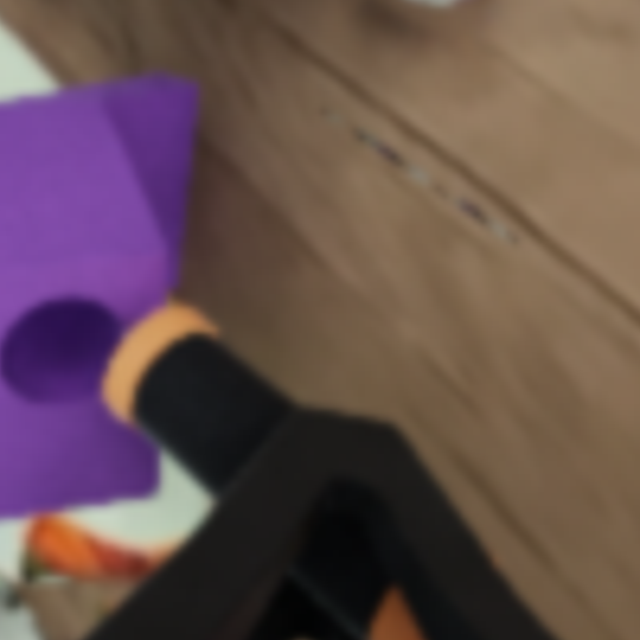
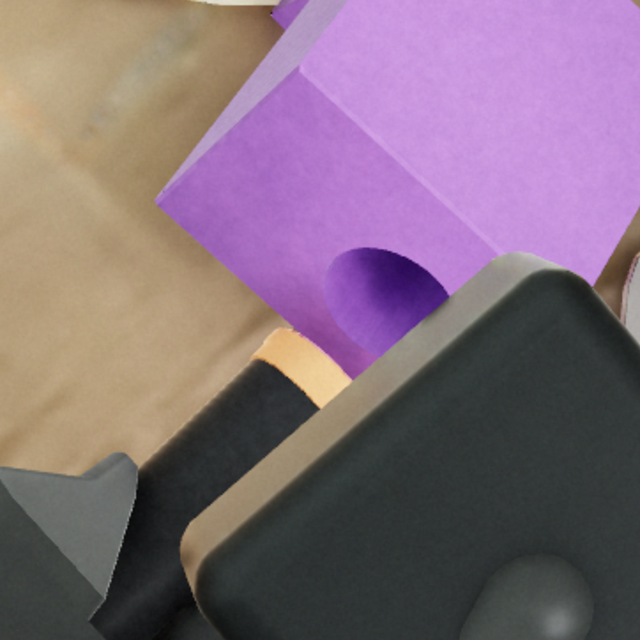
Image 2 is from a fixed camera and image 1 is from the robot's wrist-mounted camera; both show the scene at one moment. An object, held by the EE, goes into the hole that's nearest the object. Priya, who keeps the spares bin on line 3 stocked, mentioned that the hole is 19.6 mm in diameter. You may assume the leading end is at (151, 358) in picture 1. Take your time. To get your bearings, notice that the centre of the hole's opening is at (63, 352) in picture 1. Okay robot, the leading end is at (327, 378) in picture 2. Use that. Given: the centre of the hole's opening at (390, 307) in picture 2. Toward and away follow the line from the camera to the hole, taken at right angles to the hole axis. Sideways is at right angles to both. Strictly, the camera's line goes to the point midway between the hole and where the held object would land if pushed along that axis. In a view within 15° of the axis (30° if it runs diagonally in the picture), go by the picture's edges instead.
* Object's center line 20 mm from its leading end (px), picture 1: (243, 439)
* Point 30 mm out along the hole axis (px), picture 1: (100, 490)
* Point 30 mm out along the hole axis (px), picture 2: (292, 456)
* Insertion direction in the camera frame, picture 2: [0.43, -0.64, 0.63]
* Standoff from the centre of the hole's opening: 6 mm
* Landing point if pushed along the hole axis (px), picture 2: (345, 351)
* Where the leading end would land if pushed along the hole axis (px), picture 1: (142, 335)

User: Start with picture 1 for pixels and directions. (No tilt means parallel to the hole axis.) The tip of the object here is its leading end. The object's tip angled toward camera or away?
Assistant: toward

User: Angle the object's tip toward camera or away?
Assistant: away

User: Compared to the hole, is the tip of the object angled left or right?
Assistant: Left.

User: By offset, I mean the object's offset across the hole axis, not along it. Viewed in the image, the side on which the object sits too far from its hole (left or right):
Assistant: Right

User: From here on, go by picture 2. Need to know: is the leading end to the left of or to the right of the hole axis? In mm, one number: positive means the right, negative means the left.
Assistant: -2

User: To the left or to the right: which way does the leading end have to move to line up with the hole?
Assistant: Right

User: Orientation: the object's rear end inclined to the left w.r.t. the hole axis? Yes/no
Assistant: Yes

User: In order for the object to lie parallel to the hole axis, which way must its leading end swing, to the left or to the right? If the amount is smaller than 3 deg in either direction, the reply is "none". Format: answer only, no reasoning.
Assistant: Left
